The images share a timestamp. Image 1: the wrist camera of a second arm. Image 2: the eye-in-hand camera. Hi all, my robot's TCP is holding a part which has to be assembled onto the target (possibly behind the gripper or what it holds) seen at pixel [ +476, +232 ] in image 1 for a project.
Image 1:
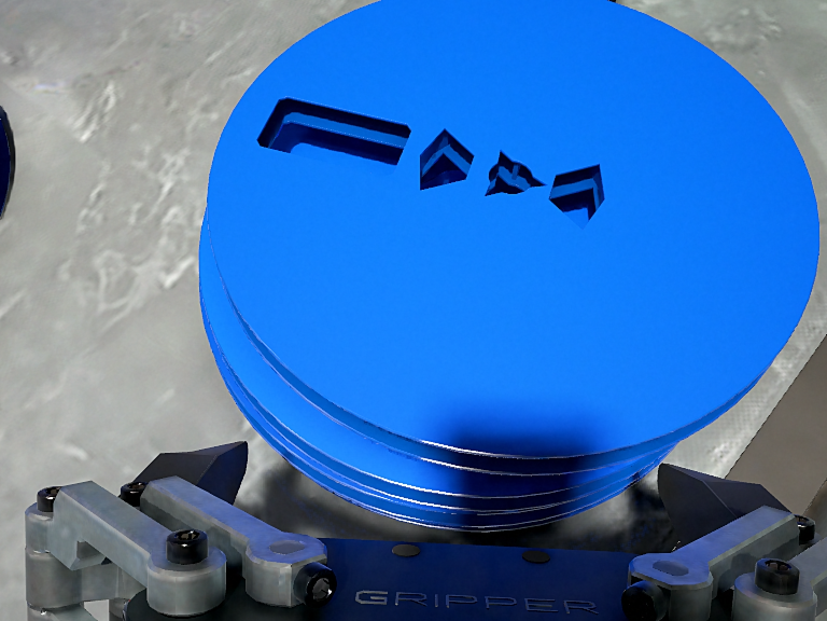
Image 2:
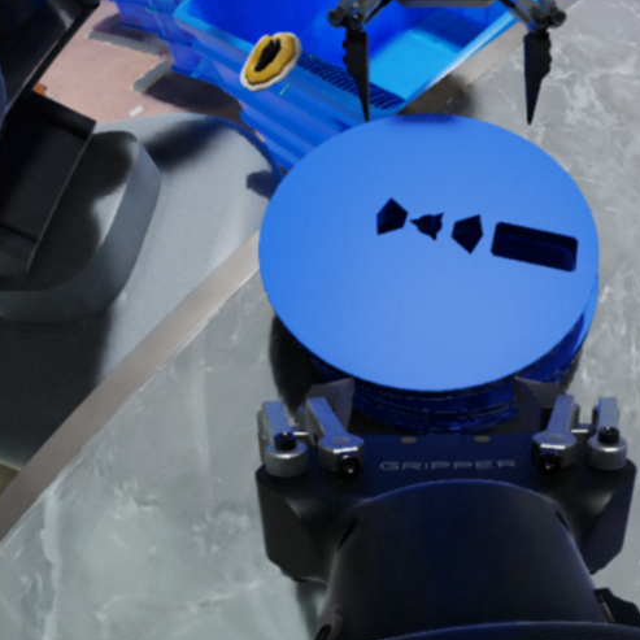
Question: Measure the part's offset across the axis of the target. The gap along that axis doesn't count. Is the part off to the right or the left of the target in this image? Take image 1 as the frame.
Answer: The right
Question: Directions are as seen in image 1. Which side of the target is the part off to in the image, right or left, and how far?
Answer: Right, 8 mm
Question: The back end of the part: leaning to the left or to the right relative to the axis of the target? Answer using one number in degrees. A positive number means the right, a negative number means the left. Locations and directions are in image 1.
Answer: 0
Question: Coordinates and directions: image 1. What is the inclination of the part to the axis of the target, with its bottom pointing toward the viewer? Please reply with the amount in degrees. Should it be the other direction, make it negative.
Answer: +1
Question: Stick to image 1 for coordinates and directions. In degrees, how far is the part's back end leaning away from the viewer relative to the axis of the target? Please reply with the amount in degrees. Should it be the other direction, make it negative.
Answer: +1
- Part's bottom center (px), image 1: (507, 202)
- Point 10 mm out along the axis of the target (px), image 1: (479, 213)
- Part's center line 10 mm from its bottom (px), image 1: (510, 180)
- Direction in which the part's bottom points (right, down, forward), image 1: [-0.01, 0.54, 0.84]
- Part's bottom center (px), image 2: (428, 238)
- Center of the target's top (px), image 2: (443, 257)
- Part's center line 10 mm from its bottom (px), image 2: (429, 226)
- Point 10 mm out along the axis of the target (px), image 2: (443, 246)
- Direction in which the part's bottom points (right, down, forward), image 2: [0.03, 0.53, 0.85]
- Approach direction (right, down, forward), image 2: [0.03, 0.54, 0.84]
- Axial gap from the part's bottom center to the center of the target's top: 17 mm
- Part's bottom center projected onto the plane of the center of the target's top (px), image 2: (428, 256)
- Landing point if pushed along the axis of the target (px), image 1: (501, 235)
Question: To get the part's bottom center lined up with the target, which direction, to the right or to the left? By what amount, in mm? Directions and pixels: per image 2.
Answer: Right, 8 mm
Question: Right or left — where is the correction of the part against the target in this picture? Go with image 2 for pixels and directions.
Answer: Right
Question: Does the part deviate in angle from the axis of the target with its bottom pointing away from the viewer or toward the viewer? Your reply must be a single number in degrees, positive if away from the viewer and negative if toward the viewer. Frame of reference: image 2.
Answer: +1
